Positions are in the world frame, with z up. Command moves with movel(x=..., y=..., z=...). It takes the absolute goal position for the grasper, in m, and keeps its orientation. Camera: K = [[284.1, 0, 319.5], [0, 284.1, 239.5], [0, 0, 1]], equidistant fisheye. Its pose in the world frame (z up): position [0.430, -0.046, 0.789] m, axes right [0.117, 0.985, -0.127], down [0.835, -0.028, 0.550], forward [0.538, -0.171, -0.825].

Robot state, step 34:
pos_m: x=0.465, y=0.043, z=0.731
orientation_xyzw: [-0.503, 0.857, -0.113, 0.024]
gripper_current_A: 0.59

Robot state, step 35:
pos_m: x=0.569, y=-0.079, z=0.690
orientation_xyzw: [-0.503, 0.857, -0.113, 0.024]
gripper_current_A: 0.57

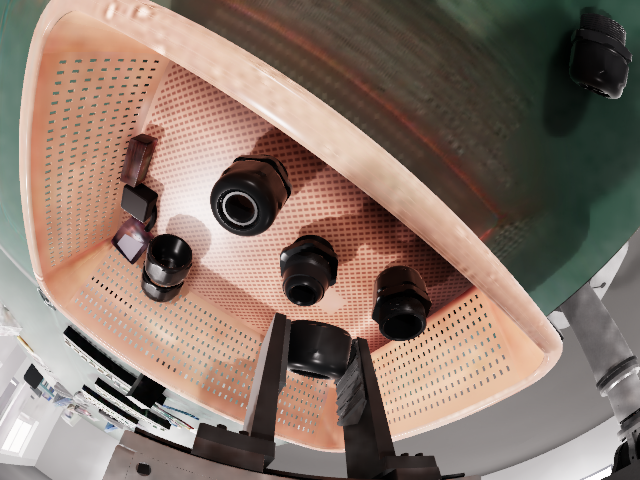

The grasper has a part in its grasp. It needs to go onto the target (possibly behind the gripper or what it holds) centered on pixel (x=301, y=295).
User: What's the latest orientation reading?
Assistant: [-0.503, 0.857, -0.113, 0.024]

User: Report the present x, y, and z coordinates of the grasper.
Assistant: x=0.569, y=-0.079, z=0.690

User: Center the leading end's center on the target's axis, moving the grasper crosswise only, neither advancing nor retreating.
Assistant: movel(x=0.559, y=-0.092, z=0.690)
